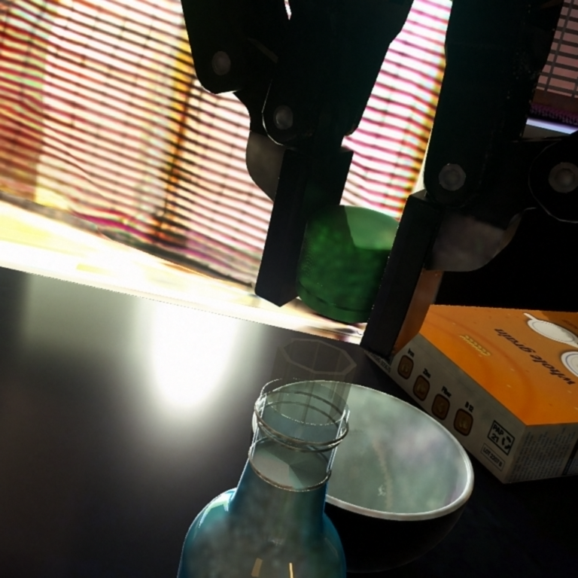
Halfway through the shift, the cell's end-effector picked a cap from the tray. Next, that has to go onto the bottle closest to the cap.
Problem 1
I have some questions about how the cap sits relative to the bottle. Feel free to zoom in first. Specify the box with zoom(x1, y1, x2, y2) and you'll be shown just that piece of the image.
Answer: zoom(140, 170, 410, 440)
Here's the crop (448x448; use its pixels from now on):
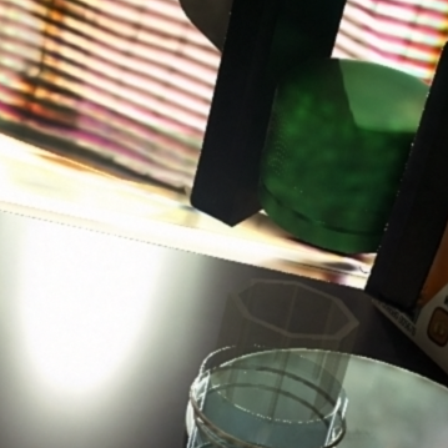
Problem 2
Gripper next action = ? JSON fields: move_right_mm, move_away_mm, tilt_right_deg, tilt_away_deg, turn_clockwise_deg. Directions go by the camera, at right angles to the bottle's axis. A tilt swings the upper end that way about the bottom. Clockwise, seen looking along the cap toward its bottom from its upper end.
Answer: {"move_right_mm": -2.8, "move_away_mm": -0.3, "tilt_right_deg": 1, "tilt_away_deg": 13, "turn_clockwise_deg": 0}
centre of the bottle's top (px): (294, 307)
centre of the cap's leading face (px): (339, 204)
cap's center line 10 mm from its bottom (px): (354, 146)
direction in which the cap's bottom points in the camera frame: [-0.16, 0.84, 0.53]
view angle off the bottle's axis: 66°
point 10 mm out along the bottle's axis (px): (309, 249)
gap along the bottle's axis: 18 mm
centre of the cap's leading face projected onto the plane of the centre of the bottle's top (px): (311, 311)
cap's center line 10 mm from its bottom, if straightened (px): (356, 141)
